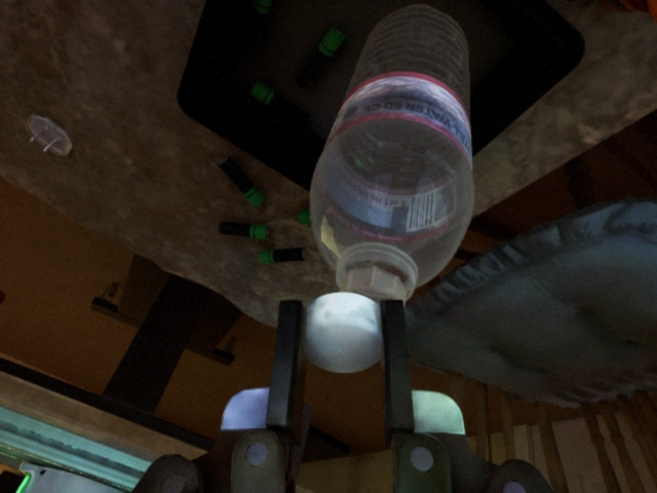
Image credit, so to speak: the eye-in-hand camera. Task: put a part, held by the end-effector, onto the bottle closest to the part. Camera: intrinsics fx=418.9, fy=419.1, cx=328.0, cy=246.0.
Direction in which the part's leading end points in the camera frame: [0.04, -0.62, 0.78]
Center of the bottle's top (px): (370, 306)
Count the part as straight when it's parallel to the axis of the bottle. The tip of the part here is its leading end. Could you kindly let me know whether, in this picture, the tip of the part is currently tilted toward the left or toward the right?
The tip is tilted toward the left.
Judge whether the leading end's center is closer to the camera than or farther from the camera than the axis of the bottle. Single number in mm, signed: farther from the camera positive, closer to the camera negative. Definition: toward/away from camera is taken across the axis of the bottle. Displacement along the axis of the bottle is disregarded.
3.0
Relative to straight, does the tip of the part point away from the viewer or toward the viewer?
away
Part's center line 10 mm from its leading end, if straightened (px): (337, 349)
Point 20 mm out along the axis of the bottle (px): (359, 362)
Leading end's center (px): (343, 321)
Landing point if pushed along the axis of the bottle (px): (346, 306)
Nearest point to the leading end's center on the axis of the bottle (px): (367, 321)
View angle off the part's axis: 49 degrees
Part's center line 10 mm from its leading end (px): (342, 347)
